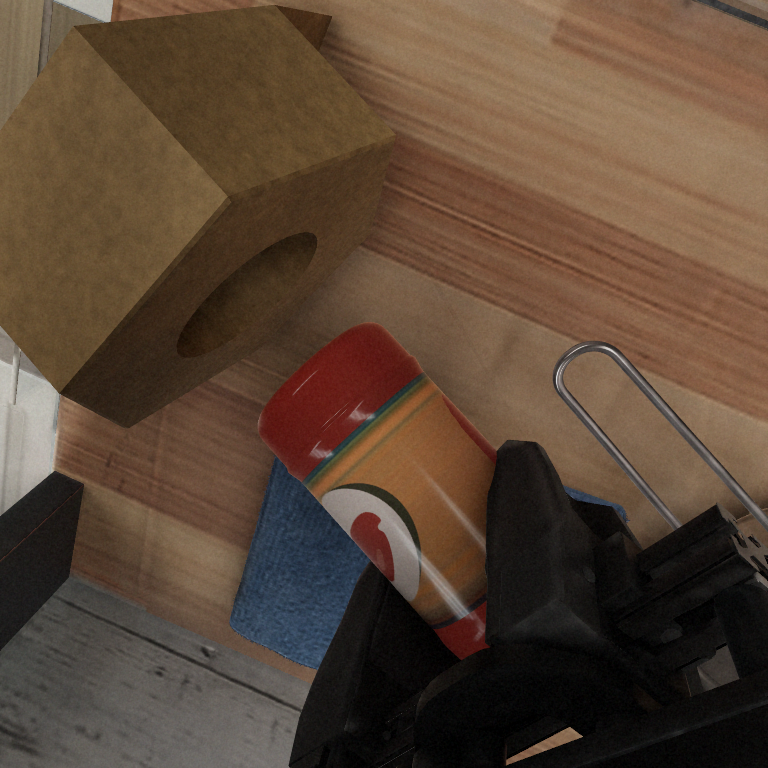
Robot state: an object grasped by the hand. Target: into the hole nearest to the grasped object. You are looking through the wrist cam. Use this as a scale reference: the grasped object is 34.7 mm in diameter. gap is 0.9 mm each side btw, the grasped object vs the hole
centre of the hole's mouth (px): x=250, y=297
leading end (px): x=312, y=370
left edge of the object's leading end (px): x=254, y=422
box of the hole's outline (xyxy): [176, 232, 317, 357]
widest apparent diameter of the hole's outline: 181 px
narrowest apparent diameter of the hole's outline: 52 px
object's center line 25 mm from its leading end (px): x=394, y=460
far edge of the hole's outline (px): x=265, y=314
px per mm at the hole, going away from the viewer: 1.4
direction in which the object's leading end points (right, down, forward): [-0.67, -0.74, 0.07]
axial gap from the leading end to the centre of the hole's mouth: 19.3 mm
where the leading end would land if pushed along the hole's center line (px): x=250, y=301

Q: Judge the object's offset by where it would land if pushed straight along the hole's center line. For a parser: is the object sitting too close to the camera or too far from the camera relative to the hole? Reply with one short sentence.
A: It is too far from the camera.

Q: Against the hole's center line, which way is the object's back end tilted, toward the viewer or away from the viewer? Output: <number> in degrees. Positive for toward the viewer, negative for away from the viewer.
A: 1
